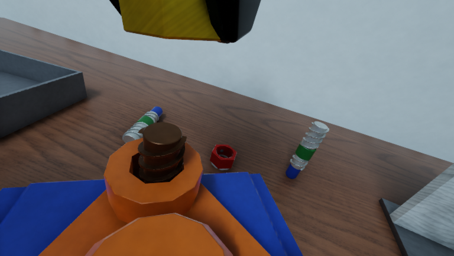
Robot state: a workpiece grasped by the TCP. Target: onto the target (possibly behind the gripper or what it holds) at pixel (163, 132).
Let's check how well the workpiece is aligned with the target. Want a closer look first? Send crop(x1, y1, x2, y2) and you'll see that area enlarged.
crop(80, 0, 300, 220)
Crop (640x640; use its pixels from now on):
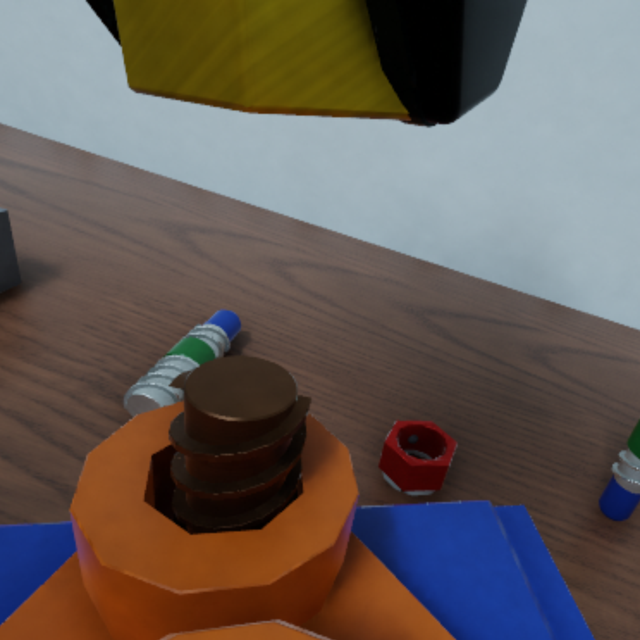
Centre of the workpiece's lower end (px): [297, 102]
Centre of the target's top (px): [242, 384]
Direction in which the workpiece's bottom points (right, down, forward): [-0.09, 0.86, 0.50]
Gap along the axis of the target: 39 mm
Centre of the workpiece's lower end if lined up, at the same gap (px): [258, 96]
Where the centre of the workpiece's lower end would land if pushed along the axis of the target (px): [272, 379]
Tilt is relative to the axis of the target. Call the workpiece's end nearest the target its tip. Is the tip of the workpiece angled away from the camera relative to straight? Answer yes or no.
no
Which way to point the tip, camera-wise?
Away from the camera.
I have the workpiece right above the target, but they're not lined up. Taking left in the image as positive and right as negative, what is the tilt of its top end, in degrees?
7.5°
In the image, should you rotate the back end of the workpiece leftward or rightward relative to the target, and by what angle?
Rightward, 7.5°
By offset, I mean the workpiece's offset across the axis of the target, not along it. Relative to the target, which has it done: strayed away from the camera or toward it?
away
